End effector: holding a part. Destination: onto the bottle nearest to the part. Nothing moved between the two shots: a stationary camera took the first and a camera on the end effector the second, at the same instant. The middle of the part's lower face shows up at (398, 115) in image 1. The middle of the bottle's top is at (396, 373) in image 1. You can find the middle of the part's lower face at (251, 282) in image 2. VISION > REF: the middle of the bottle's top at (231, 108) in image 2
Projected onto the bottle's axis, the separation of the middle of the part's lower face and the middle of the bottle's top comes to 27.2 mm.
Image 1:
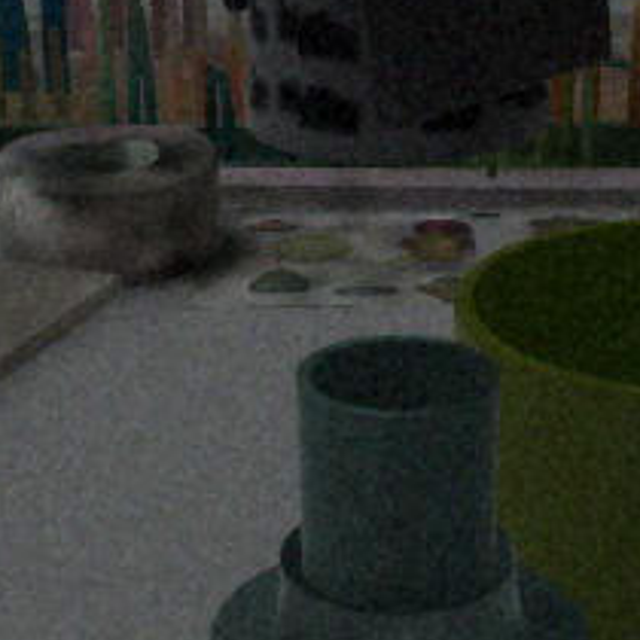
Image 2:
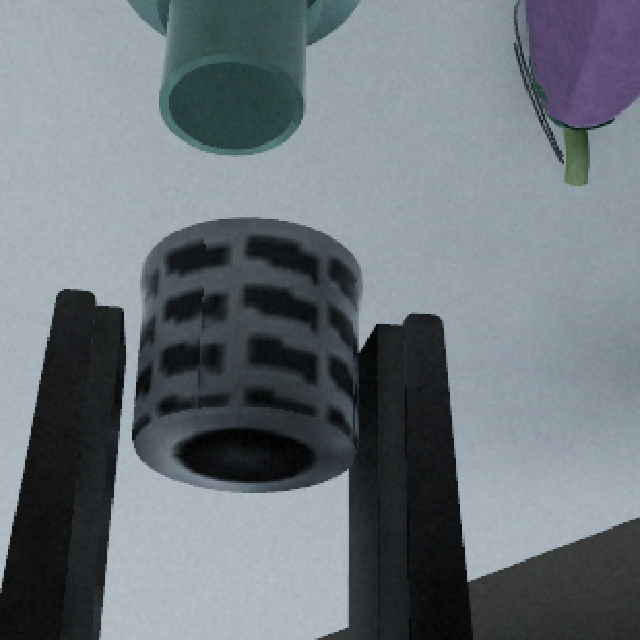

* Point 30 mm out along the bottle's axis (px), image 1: (394, 72)
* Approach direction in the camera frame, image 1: [0.03, 0.89, 0.45]
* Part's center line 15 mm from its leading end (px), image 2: (247, 391)
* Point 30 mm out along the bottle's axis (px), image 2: (219, 292)
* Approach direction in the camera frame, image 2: [0.05, -0.84, 0.54]
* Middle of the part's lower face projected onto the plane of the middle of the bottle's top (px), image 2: (259, 117)
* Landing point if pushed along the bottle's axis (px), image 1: (400, 391)
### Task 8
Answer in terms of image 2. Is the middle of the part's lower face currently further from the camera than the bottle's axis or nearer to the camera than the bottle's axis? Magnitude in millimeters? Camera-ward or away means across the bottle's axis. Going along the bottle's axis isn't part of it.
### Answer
1.6 mm further
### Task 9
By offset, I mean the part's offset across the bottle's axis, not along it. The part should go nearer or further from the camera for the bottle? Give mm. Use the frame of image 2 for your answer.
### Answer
Nearer, 1.6 mm.
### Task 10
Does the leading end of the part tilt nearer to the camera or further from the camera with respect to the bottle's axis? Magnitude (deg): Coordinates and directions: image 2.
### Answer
1° nearer
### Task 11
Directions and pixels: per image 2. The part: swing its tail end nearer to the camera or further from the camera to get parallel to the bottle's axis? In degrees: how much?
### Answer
1° nearer
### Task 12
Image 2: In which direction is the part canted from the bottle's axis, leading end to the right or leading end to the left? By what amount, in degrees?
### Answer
0°
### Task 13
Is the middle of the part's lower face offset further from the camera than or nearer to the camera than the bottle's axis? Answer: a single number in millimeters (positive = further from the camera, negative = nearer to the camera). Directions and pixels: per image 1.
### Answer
-4.2
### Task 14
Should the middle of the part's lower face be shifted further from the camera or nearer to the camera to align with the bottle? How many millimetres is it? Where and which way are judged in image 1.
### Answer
4.2 mm further
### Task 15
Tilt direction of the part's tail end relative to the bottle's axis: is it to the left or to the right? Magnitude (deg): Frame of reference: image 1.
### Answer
1° left
